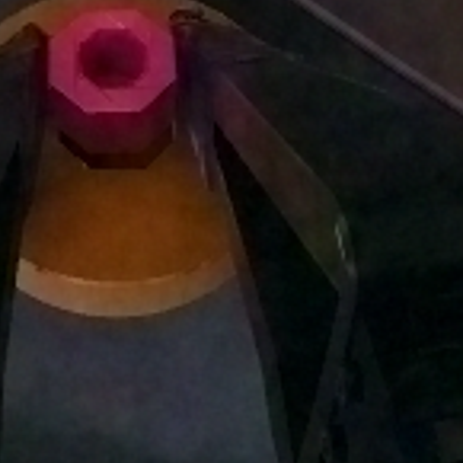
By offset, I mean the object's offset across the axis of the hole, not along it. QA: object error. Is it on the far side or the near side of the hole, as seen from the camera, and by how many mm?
Near side, 1.8 mm
